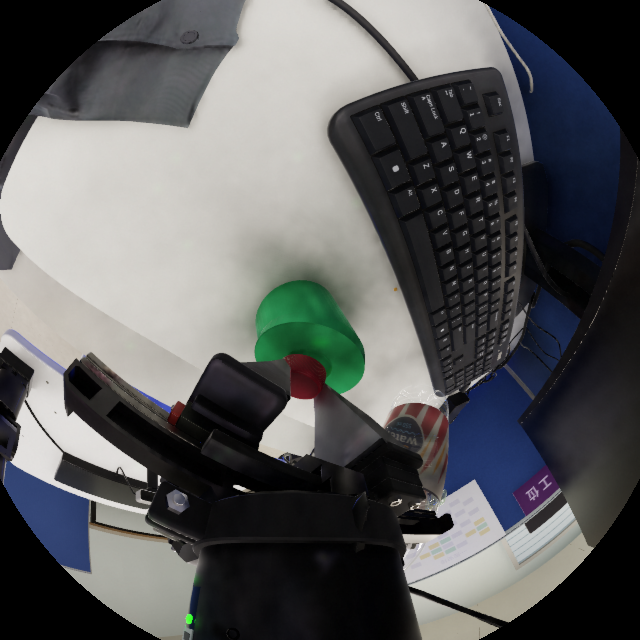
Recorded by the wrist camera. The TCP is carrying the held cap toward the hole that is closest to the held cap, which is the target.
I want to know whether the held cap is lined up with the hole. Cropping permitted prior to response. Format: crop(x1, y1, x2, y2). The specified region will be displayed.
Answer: crop(240, 280, 350, 390)
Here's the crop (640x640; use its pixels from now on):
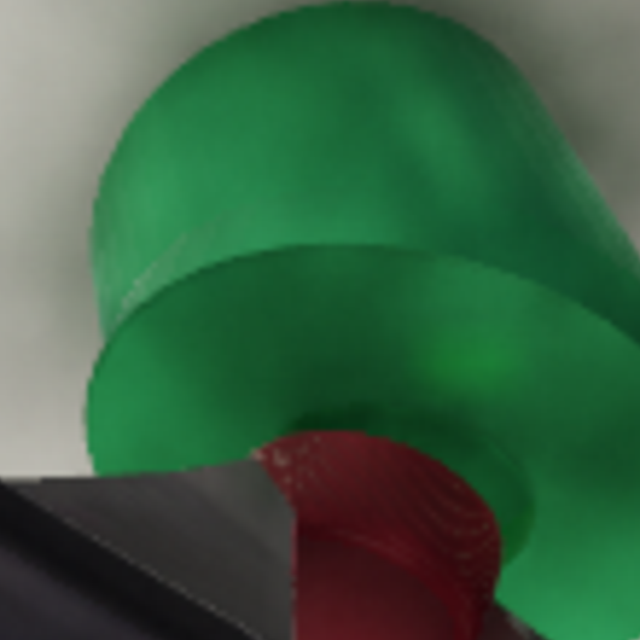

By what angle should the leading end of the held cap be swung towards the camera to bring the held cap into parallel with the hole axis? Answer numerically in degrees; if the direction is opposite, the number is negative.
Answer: 1

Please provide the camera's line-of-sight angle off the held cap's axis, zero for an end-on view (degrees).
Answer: 51

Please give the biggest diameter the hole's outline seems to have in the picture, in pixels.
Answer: 280

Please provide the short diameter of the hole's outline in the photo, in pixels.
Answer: 177

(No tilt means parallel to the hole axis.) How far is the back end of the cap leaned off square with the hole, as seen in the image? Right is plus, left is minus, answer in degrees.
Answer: -3°

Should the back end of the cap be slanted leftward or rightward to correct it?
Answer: It should be slanted rightward.

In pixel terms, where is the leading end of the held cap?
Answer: (364,531)

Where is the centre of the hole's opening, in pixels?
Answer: (395,502)

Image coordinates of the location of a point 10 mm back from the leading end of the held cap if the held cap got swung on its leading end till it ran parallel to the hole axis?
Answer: (346,604)

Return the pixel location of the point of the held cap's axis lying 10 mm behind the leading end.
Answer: (341,601)

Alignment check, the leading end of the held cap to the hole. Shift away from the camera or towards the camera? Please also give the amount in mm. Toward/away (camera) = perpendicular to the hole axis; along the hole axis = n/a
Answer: 9.1 mm away

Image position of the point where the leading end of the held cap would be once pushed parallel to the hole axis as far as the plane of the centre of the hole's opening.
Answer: (385,447)
